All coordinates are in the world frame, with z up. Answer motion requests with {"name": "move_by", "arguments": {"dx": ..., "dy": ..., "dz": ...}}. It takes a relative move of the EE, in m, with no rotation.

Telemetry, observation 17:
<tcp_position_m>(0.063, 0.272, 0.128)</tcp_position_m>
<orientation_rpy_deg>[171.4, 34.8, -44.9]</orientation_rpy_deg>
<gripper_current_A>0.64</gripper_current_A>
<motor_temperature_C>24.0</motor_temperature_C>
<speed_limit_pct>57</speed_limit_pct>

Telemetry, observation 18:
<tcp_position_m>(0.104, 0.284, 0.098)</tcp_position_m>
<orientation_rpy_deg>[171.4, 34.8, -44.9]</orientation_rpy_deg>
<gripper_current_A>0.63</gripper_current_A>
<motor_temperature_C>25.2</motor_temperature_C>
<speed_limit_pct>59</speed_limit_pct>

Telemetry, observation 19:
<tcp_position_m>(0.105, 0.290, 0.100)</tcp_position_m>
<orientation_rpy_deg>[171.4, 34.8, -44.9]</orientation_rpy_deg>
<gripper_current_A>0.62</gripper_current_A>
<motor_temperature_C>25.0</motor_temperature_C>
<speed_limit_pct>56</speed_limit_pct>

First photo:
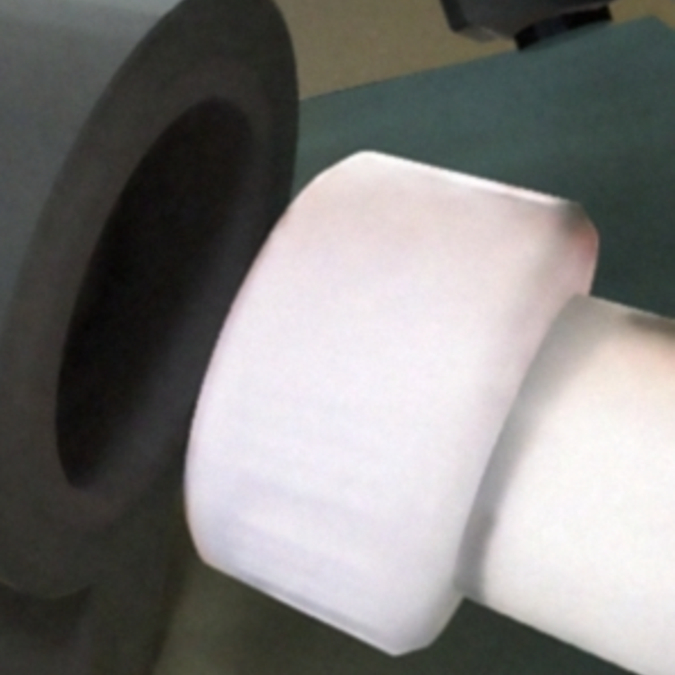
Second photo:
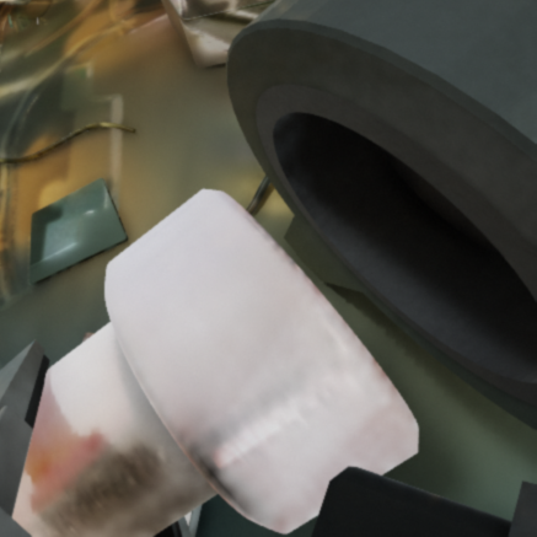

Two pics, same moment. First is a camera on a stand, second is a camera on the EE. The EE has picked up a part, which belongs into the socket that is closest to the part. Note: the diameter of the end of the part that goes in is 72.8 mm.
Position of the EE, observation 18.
(0.104, 0.284, 0.098)
